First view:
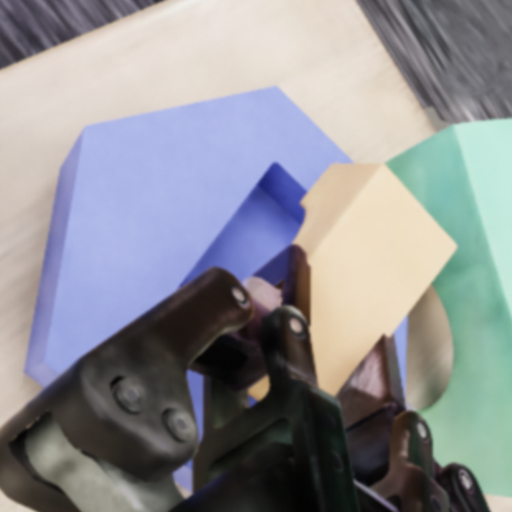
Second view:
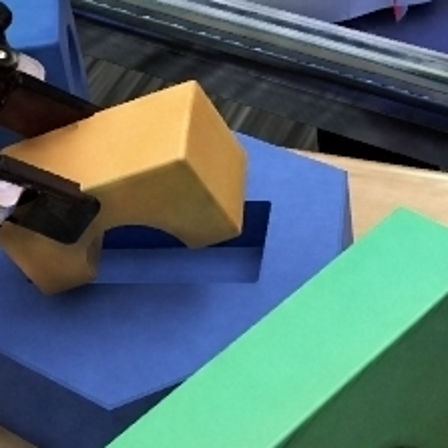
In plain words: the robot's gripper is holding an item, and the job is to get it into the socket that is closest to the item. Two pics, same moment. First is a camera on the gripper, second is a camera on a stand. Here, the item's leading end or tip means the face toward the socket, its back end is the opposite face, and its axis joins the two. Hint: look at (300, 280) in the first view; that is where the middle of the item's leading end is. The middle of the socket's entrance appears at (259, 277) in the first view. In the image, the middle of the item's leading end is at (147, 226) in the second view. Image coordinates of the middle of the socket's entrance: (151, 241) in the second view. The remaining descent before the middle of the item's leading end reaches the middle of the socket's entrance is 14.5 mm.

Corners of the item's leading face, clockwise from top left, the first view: (331, 161), (401, 231), (270, 398), (188, 335)
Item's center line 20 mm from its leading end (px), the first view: (323, 290)
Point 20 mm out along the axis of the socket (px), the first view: (285, 266)
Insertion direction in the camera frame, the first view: [-0.51, 0.19, 0.84]
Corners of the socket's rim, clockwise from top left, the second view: (53, 204), (271, 200), (259, 282), (25, 283)
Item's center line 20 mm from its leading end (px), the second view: (118, 189)
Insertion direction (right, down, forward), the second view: [0.12, 0.82, 0.56]
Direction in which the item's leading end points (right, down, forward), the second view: [0.46, 0.69, 0.56]
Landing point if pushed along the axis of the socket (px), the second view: (154, 258)
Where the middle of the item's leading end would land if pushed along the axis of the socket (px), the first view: (281, 288)

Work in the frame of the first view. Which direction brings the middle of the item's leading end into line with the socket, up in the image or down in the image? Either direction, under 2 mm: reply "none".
Up

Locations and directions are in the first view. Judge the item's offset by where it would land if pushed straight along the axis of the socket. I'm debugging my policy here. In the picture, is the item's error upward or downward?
Downward

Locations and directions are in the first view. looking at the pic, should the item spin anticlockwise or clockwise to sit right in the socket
clockwise

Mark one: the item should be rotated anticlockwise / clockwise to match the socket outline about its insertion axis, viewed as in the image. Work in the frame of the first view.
clockwise

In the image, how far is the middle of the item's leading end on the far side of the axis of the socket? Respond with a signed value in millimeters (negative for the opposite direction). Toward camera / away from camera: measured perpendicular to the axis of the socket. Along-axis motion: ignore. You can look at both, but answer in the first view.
6.7

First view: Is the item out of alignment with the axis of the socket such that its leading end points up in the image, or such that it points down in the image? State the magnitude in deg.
16° up

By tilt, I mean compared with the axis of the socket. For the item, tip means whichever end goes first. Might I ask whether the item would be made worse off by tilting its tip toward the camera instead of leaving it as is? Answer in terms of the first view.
No

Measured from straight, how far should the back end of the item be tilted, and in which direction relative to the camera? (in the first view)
14°, away from the camera
